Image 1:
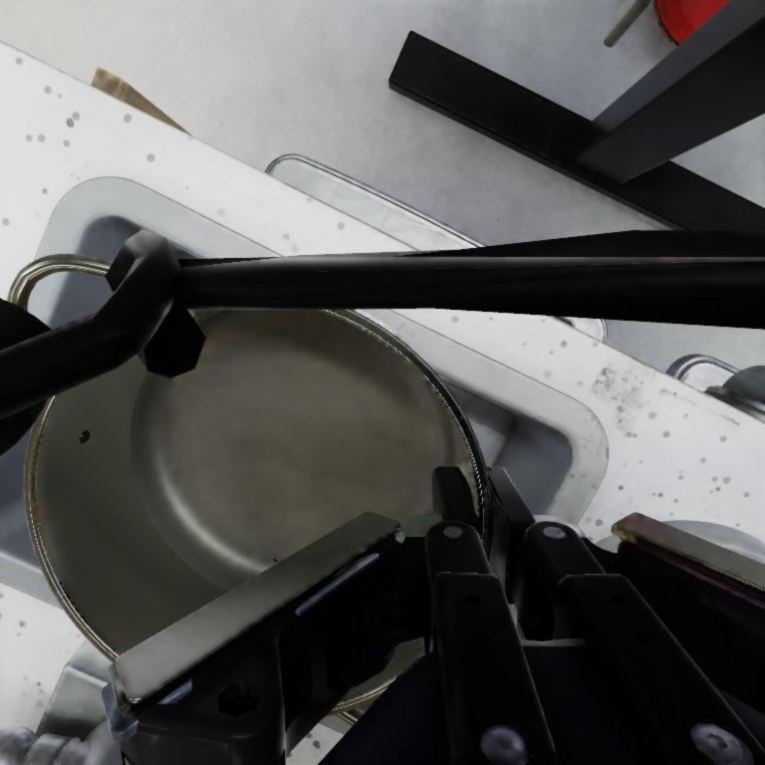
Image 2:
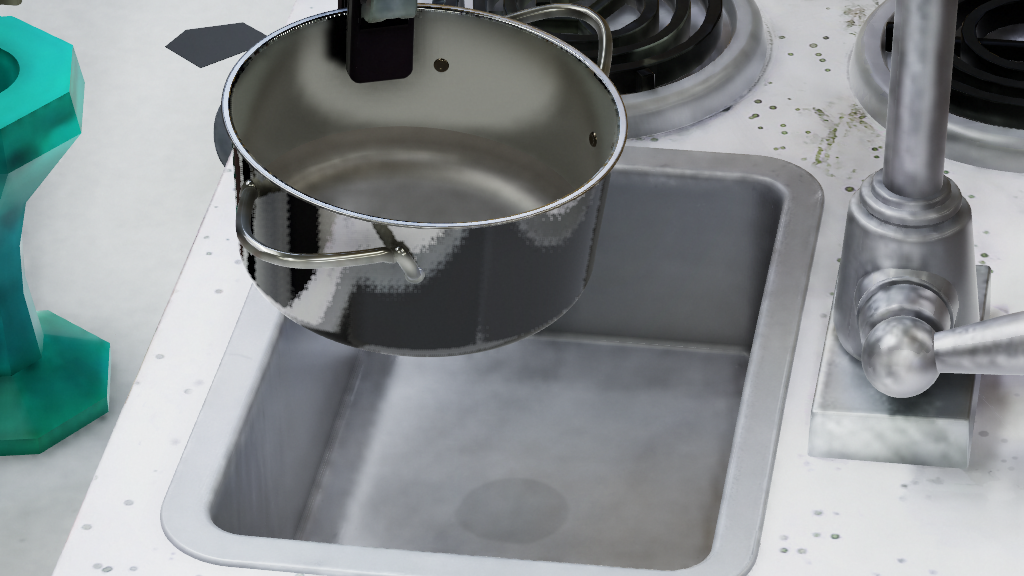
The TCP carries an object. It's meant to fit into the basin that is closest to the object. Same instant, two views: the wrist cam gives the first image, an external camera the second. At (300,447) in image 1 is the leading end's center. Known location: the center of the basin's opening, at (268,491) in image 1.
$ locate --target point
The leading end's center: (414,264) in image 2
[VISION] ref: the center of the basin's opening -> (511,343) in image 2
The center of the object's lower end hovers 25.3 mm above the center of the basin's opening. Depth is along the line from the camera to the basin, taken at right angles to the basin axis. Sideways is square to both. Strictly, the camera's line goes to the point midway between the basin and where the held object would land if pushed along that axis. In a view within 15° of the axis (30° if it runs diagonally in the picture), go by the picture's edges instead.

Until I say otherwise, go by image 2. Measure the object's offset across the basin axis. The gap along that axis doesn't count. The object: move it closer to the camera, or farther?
Closer

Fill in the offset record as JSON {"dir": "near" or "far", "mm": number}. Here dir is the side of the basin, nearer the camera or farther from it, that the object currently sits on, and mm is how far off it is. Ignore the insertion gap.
{"dir": "far", "mm": 11.5}

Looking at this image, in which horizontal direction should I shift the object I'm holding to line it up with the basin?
To the right.

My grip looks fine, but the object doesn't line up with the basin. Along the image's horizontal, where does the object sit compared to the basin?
To the left of it.

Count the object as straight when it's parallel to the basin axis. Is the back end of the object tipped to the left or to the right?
right

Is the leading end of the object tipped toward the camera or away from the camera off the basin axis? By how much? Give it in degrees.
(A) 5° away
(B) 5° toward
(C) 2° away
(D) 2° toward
C

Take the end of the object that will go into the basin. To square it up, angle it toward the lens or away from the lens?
Toward the lens
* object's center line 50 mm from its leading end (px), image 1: (262,507)
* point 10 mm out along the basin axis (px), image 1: (262,499)
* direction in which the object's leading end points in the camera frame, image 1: [0.08, -0.24, 0.97]
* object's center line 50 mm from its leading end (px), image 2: (423,138)
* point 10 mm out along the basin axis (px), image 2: (510,318)
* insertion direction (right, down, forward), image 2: [0.03, 0.83, 0.56]
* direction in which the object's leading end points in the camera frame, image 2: [-0.07, 0.81, 0.59]
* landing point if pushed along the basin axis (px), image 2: (417,327)
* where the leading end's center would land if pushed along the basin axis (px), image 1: (310,431)

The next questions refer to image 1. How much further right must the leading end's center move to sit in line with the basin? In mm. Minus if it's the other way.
-1.8

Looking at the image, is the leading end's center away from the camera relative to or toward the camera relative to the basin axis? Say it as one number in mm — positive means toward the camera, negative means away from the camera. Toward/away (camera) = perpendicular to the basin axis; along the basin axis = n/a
32.8
